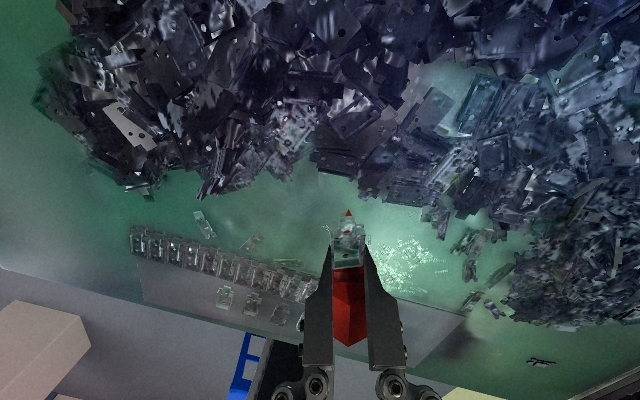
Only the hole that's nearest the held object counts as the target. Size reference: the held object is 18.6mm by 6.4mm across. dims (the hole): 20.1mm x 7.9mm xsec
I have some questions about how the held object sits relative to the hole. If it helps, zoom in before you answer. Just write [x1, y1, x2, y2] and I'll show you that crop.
[280, 190, 390, 300]
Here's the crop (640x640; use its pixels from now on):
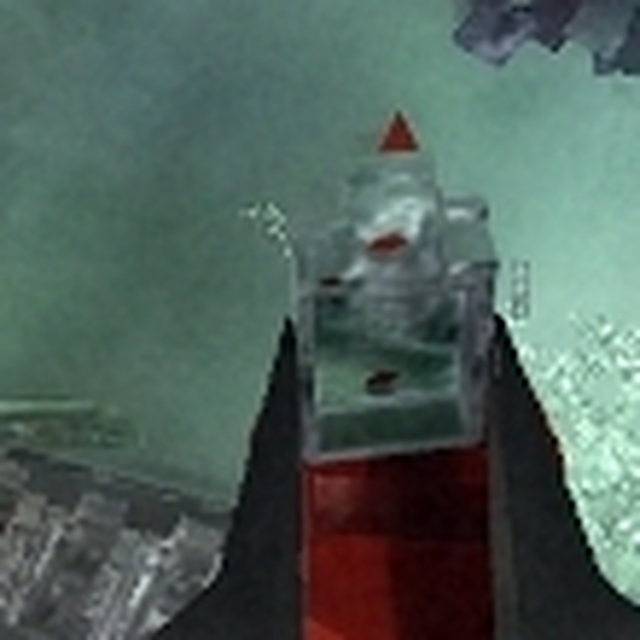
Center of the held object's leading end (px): [386, 428]
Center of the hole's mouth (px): [406, 509]
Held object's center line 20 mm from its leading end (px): [390, 307]
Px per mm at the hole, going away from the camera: 7.3
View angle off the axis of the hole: 41.6 deg
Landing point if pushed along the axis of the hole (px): [384, 487]

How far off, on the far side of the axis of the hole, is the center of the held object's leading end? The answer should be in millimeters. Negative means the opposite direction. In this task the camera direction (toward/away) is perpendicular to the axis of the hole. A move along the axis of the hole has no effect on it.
2.8

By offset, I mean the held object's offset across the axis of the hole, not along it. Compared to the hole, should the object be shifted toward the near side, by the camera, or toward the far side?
Toward the near side, 2.8 mm.

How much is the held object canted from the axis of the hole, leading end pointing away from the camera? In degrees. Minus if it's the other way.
10.1

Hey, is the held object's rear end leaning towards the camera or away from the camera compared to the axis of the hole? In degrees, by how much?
10.1 deg towards

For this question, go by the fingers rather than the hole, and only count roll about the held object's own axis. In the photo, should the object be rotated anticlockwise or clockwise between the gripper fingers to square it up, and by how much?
It should be rotated 7.3° clockwise between the fingers.

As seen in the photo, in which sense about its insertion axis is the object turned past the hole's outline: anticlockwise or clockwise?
anticlockwise

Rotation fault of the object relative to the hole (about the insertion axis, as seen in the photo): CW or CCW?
CCW

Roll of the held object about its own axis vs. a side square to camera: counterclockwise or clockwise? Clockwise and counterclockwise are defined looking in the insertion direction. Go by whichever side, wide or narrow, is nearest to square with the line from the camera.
Counterclockwise
